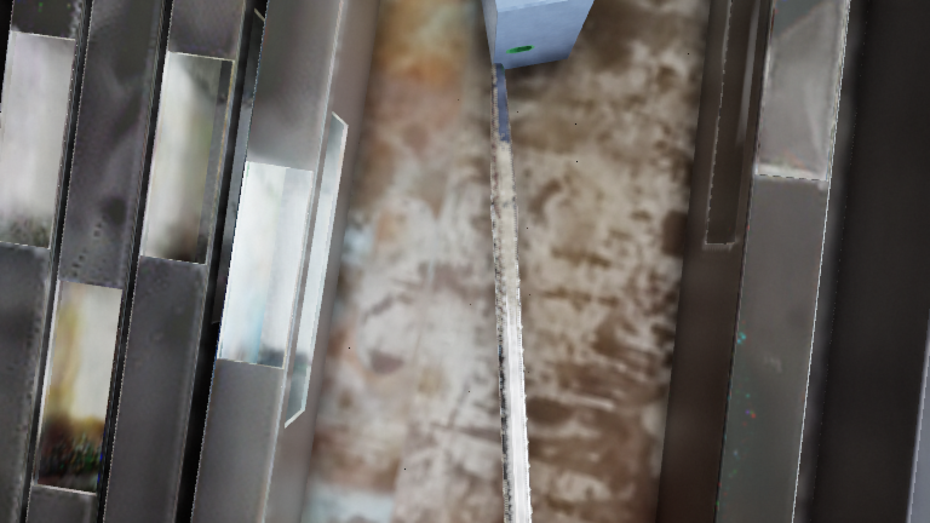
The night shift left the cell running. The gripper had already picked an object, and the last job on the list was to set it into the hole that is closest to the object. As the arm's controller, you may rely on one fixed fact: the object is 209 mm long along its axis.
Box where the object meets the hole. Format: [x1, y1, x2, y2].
[430, 0, 570, 140]
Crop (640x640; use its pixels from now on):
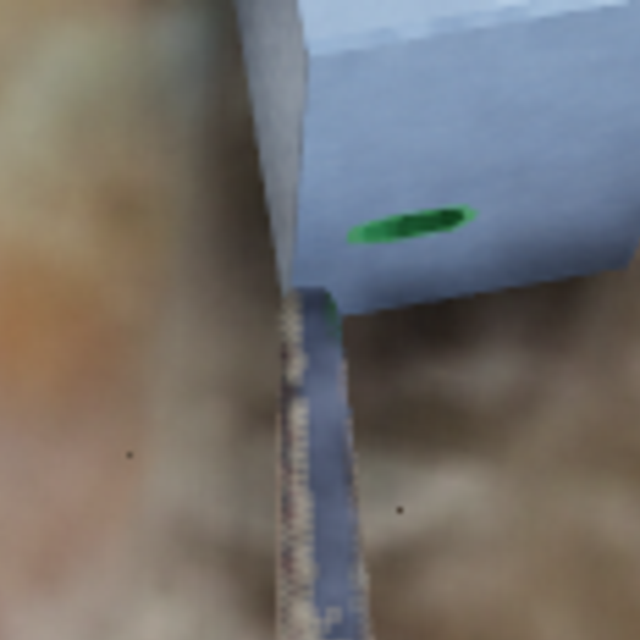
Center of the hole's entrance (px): (413, 225)
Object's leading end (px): (308, 292)
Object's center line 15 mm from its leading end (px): (318, 495)
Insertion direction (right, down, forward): [-0.16, -0.99, -0.01]
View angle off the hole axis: 71.0 degrees
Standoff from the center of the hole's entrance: 2.3 mm
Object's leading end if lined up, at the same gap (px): (418, 262)
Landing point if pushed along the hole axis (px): (302, 255)
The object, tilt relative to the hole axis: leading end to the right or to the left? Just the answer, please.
Right
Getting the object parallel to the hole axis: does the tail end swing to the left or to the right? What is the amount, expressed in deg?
Right, 4.9 degrees
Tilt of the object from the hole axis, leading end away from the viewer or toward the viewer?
Away
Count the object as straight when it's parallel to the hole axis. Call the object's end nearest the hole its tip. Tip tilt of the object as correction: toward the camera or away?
As correction, the tip should be tilted 21.2° toward the camera.
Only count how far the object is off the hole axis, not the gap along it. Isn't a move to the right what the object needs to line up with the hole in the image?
Yes
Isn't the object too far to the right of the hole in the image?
No
